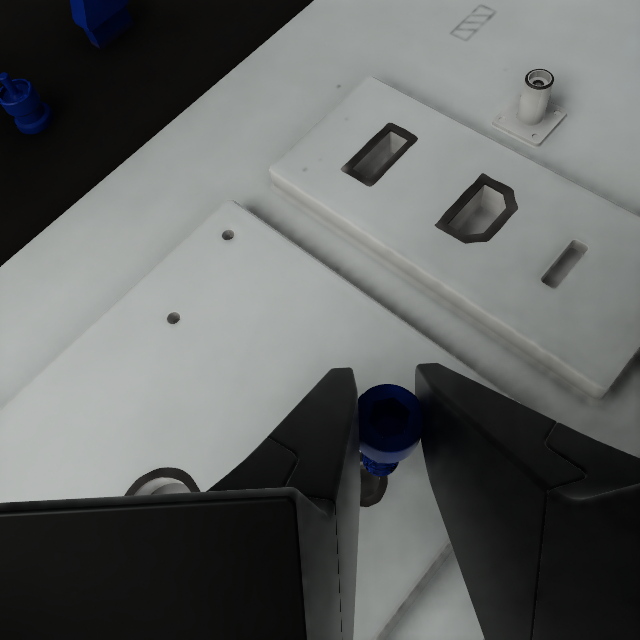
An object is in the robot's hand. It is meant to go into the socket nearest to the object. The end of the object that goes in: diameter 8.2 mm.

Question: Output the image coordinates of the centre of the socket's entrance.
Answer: [361, 479]
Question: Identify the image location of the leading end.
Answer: [380, 457]
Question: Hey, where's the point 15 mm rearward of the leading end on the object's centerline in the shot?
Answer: [384, 438]
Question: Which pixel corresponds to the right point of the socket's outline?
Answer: [379, 478]
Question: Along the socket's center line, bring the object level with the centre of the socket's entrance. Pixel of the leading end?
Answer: [382, 470]
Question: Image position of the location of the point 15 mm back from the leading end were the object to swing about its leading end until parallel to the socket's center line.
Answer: [377, 439]
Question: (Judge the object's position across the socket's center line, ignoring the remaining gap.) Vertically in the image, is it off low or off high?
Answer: High
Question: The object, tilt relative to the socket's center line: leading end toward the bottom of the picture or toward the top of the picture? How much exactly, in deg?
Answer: down, 1°
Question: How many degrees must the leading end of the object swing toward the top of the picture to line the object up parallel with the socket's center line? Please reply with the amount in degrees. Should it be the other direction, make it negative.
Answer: 1
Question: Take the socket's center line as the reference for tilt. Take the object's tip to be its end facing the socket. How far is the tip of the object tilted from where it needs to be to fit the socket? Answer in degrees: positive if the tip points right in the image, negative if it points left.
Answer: -5°
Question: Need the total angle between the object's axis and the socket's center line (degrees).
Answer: 5°
